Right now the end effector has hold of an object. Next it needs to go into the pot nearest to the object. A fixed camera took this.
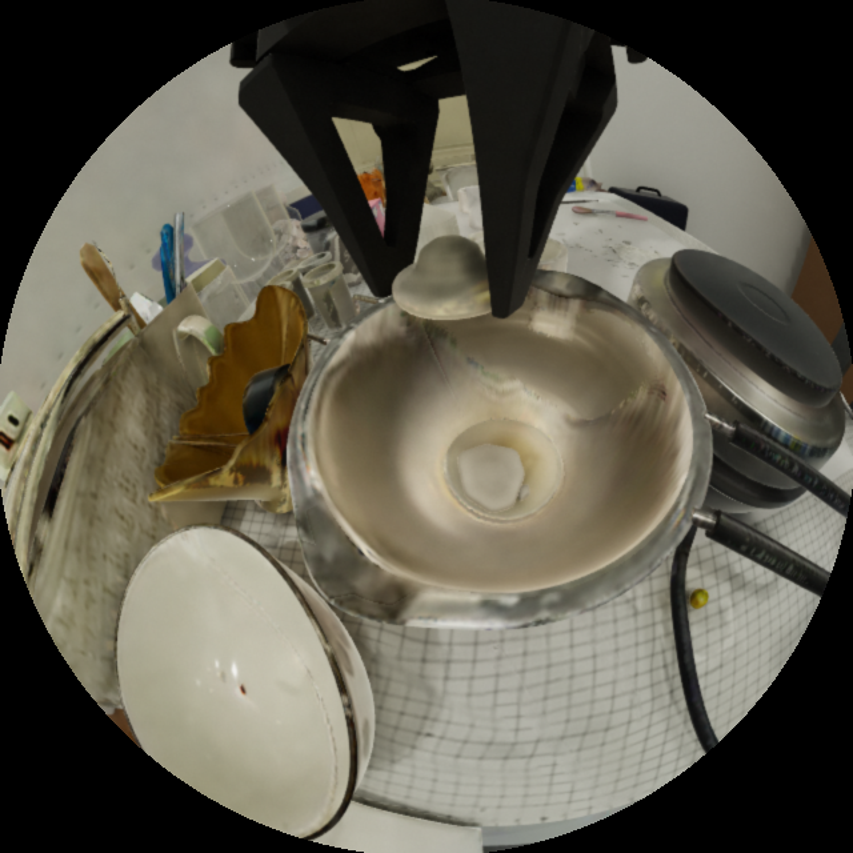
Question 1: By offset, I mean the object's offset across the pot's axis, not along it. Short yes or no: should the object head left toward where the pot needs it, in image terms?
No
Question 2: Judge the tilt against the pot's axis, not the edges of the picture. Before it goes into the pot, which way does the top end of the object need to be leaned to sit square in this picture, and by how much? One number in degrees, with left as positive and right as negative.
2°
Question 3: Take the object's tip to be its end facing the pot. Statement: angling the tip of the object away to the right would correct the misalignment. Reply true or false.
true
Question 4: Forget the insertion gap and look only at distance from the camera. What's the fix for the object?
Move it toward the camera.
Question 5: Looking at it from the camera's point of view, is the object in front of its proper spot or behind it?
behind
